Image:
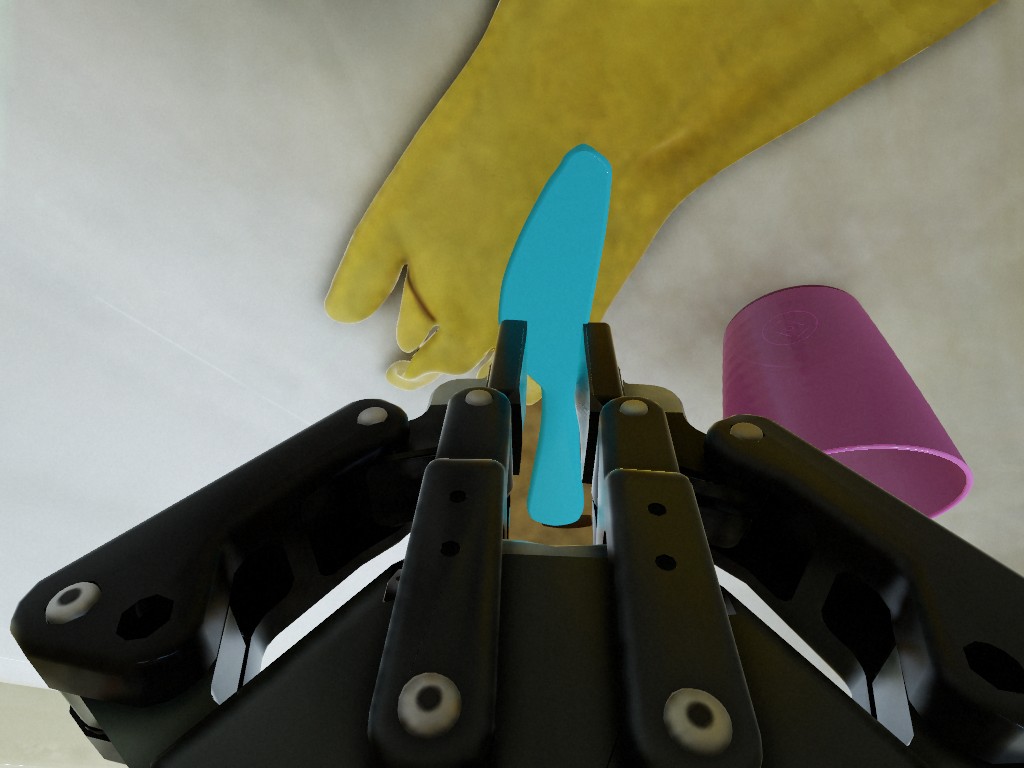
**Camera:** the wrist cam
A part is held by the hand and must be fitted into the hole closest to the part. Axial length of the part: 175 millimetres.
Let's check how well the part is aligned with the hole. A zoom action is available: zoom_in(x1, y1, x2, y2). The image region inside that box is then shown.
zoom_in(410, 400, 600, 590)
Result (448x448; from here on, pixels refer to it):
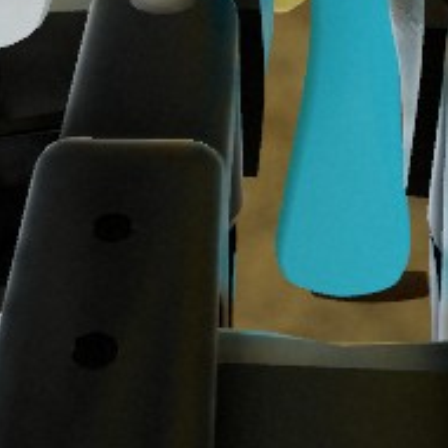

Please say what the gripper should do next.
Swing the part's back end 8° left and 2° to the far side, pivoting on its leading end. Move the part 0.006 m right and 0.005 m to the far side. Then guide it straight in.

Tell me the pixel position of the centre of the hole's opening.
x=369, y=286

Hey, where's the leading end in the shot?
x=339, y=285

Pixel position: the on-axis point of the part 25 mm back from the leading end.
x=342, y=227

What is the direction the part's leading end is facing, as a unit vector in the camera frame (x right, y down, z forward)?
[0.04, 0.59, 0.81]

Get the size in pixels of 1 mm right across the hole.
5.1

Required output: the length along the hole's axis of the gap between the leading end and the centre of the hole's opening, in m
0.017

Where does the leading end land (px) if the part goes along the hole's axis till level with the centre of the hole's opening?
x=350, y=319

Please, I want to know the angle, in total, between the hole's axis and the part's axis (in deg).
8
